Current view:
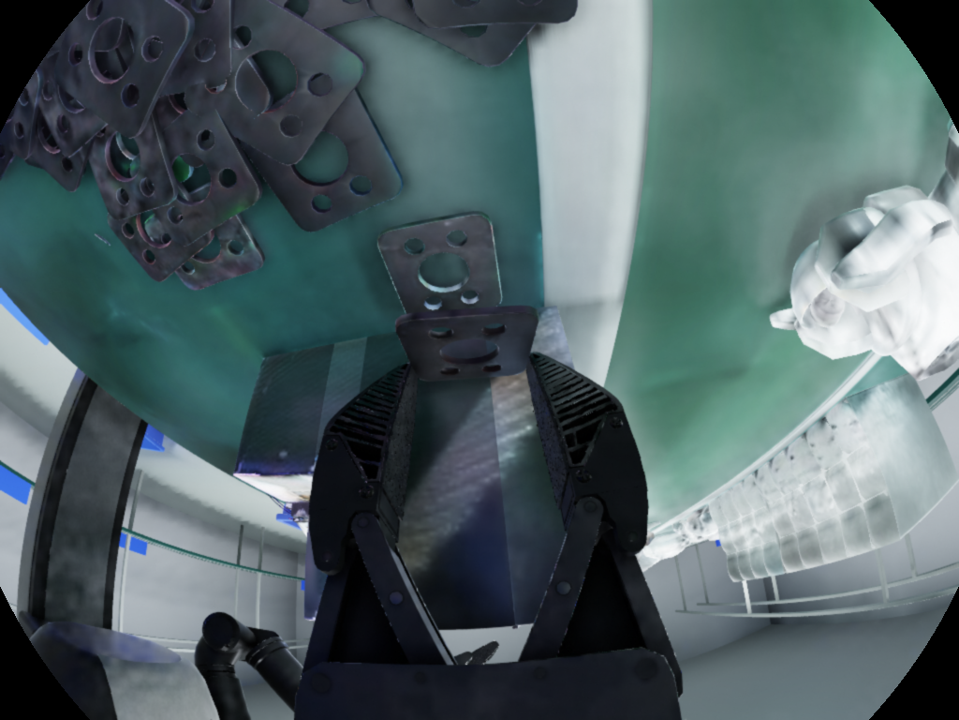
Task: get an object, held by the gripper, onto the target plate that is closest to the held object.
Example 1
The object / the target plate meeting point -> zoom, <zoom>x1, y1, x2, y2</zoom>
<zoom>330, 180, 600, 450</zoom>
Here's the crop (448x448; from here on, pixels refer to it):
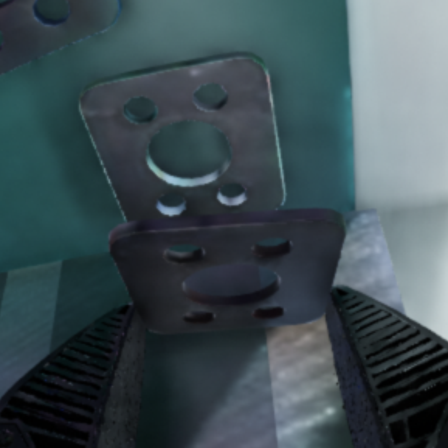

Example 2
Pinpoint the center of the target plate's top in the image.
(189, 154)

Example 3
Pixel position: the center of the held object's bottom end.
(230, 276)

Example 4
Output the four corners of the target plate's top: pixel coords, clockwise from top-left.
(69, 90), (266, 51), (289, 211), (130, 237)

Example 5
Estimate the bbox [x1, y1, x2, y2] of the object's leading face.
[101, 205, 349, 326]

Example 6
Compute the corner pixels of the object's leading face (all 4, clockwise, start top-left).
(101, 223), (349, 205), (322, 314), (147, 326)

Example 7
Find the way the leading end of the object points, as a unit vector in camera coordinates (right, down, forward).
[-0.07, -0.91, 0.40]

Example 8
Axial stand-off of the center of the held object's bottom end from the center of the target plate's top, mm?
41 mm

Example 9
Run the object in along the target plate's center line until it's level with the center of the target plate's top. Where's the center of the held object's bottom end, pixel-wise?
(223, 166)

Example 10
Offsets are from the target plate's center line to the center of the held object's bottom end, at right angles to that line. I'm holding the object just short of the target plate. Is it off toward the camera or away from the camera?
It's off away from the camera.

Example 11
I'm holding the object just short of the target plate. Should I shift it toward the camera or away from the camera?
I should shift it toward the camera.

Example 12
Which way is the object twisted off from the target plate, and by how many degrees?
Clockwise, 7°

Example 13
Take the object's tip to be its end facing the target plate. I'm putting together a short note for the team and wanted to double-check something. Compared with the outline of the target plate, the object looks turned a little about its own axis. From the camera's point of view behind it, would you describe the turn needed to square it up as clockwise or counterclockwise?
Counterclockwise

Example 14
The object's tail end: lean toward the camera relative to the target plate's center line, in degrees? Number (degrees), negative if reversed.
-13

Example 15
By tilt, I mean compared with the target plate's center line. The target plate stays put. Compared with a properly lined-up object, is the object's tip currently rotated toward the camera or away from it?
The tip is rotated 13° toward the camera.
